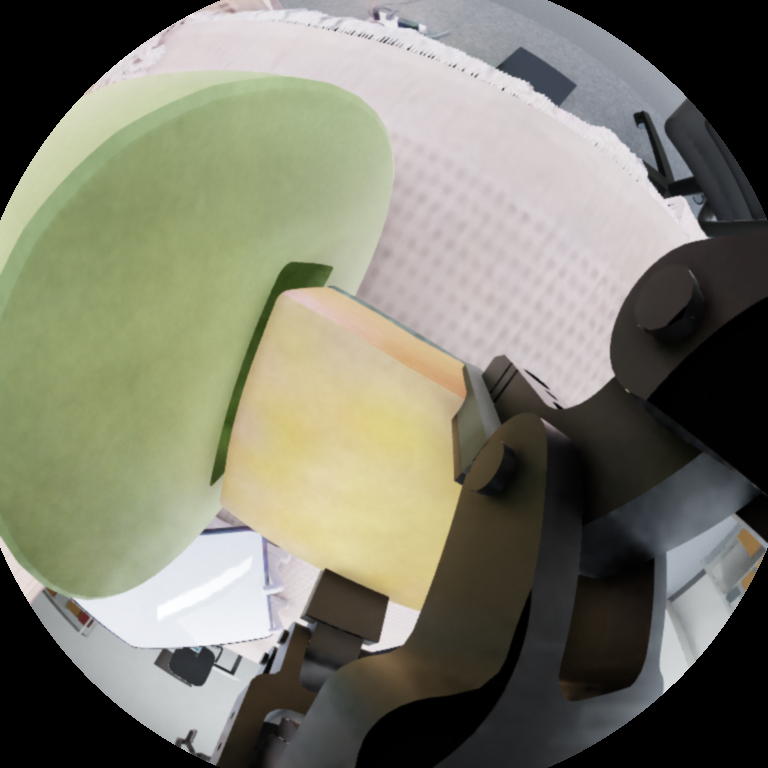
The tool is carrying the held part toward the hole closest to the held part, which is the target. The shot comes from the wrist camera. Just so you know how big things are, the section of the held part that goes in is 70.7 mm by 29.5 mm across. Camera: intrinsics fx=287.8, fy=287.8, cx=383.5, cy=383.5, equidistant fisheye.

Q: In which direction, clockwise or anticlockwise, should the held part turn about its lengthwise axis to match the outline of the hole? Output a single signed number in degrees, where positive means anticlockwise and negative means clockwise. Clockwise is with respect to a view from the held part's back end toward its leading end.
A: -1

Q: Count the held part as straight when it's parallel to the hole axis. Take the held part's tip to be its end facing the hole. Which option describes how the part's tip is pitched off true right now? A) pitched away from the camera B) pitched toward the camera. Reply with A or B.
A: A

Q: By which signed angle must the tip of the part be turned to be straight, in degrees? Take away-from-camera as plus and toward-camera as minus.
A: -4°

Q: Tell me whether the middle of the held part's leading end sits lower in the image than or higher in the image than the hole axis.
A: Lower

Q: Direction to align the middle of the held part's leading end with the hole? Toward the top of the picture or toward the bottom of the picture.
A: Up
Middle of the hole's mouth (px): [260, 383]
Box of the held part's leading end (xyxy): [214, 283, 332, 504]
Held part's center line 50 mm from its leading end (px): [418, 498]
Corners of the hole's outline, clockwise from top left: [284, 260], [335, 265], [253, 442], [208, 490]
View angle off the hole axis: 73°
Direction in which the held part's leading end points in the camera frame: [-0.86, -0.52, 0.00]
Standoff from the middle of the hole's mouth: 3.2 mm
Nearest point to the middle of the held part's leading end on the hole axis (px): [269, 390]
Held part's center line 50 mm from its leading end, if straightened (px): [415, 495]
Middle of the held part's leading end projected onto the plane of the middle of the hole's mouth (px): [252, 396]
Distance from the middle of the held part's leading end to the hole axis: 4.2 mm
